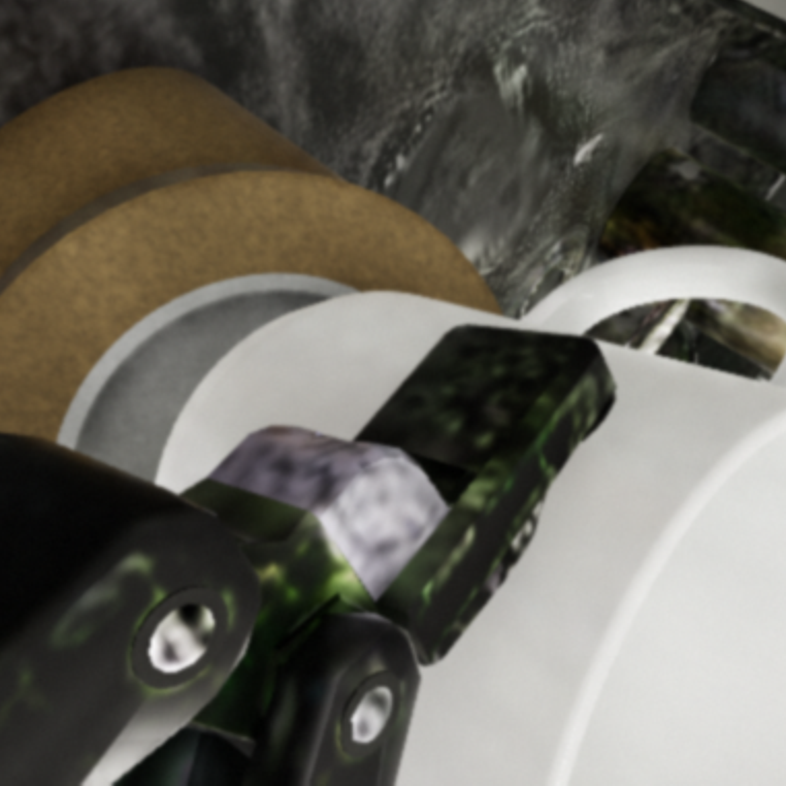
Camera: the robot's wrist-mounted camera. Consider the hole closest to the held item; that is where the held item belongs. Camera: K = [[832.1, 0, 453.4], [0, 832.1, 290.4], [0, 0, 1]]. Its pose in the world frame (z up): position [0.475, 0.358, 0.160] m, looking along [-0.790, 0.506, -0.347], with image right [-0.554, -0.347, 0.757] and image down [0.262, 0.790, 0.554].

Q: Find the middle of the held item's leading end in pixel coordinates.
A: [319, 472]
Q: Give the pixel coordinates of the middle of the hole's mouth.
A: [270, 468]
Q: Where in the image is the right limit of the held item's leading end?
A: [449, 428]
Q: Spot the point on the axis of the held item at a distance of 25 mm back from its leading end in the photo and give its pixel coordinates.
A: [400, 520]
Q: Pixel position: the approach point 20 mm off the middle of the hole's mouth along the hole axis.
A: [296, 509]
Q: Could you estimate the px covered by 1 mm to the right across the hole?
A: 4.8
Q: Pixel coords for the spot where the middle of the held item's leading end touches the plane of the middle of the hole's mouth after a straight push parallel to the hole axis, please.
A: [295, 439]
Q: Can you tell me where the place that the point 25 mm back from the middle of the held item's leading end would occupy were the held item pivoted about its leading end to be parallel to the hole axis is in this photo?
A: [363, 530]
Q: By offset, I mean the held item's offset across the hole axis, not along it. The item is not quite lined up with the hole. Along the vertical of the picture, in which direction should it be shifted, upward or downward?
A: Downward
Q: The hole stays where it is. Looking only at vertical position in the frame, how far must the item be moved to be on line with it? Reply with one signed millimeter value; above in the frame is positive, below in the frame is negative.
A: -5 mm
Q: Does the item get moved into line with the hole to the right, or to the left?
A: left
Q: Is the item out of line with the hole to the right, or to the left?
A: right
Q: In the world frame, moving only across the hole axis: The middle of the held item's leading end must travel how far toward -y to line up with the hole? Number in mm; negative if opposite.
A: -6
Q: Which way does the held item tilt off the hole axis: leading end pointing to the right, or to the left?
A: left
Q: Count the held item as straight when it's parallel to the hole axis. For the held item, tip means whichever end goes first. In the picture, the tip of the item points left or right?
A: left
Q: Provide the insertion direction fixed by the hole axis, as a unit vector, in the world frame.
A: [-0.51, 0.44, -0.74]
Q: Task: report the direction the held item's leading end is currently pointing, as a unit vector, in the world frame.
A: [-0.25, 0.47, -0.85]
